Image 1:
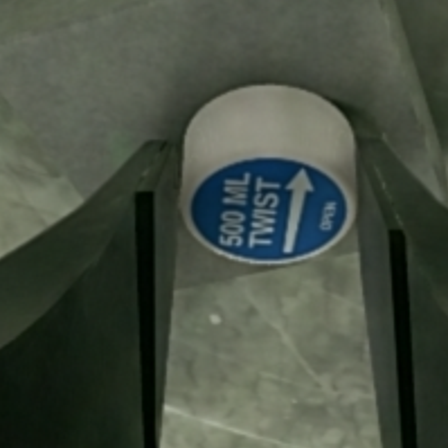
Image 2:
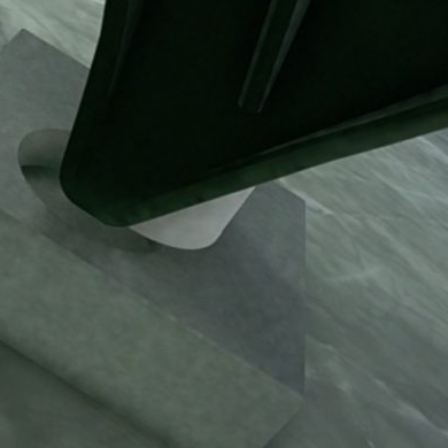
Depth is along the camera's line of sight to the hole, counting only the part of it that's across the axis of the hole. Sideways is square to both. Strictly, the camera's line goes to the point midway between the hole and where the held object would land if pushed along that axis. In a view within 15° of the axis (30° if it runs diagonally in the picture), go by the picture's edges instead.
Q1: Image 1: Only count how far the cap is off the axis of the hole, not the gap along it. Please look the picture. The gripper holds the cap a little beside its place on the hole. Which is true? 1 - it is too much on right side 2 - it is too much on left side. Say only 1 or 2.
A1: 2

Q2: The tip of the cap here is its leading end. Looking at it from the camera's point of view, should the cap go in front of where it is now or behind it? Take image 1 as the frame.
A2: behind

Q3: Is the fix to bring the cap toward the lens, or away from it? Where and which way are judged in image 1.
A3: Away from the lens, 5 mm.
